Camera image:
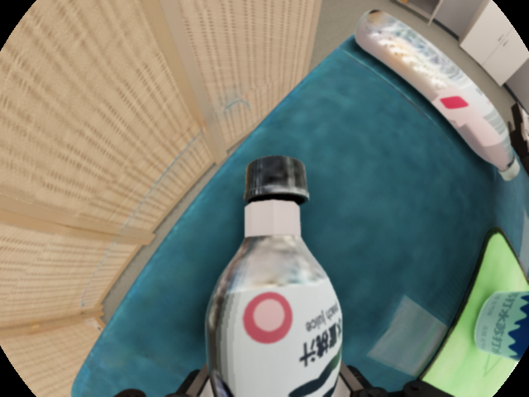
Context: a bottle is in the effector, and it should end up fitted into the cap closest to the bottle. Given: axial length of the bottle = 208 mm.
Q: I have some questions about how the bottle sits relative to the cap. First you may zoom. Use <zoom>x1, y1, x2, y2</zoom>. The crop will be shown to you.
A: <zoom>130, 130, 380, 380</zoom>
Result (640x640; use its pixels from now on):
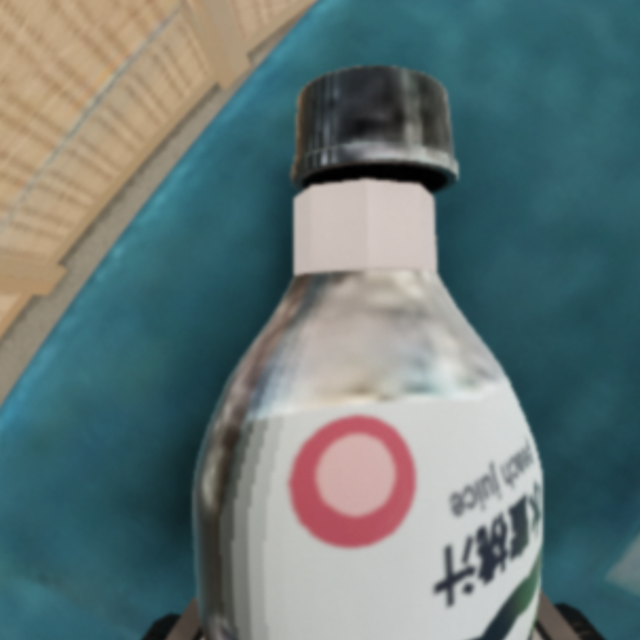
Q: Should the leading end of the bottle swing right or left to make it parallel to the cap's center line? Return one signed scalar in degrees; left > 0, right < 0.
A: 0
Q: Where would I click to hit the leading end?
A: (363, 197)
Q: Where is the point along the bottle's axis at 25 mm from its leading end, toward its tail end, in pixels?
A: (366, 323)
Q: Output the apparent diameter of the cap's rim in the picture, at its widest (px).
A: 147
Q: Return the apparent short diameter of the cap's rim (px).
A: 37
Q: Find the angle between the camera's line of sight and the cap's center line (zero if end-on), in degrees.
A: 75
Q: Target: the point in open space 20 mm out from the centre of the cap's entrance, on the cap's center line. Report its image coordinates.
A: (377, 284)
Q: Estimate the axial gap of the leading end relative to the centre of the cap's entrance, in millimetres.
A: 2
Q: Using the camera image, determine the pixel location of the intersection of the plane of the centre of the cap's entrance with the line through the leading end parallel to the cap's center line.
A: (363, 185)
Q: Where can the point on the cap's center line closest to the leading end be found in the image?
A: (375, 195)
